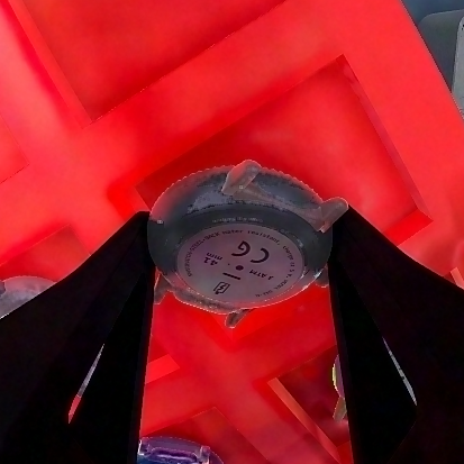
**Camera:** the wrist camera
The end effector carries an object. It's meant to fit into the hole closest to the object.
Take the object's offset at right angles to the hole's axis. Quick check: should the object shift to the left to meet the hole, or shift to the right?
It should shift to the right.
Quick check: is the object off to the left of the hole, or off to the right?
It's off to the left.
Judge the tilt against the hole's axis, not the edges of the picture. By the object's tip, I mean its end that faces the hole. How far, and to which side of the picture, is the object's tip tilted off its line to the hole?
9° to the right
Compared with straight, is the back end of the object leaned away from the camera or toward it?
Away from the camera
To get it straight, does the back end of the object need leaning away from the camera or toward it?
Toward the camera
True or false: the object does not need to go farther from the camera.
False
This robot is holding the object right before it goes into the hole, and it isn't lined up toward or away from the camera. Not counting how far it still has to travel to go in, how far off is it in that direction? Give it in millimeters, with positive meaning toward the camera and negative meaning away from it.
+3.5 mm
